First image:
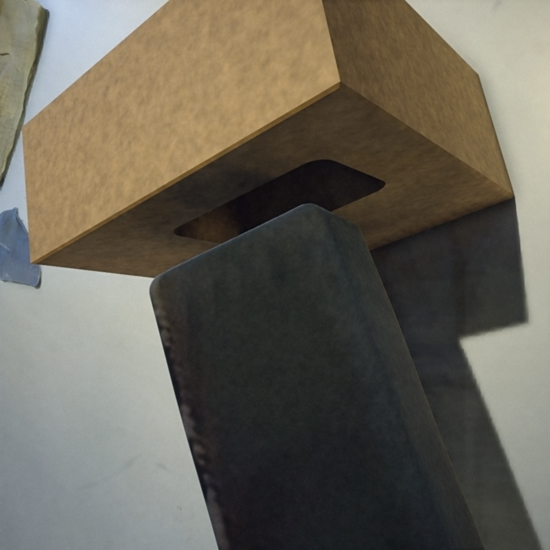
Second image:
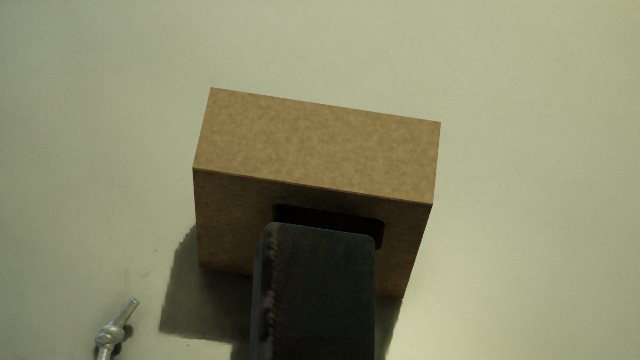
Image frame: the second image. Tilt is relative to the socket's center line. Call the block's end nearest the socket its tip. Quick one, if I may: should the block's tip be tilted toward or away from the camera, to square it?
Away
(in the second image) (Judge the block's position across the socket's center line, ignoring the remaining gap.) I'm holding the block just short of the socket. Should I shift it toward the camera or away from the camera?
I should shift it away from the camera.
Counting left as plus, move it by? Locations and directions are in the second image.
-5.0 mm
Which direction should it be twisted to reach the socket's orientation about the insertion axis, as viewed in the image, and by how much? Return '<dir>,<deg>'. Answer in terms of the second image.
counterclockwise,10.9
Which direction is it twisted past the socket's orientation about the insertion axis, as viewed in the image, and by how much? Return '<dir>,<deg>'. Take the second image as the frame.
clockwise,10.9
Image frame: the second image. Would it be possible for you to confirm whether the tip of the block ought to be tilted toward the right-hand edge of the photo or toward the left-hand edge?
It ought to be tilted toward the right-hand edge.
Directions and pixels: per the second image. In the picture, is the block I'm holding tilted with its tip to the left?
Yes
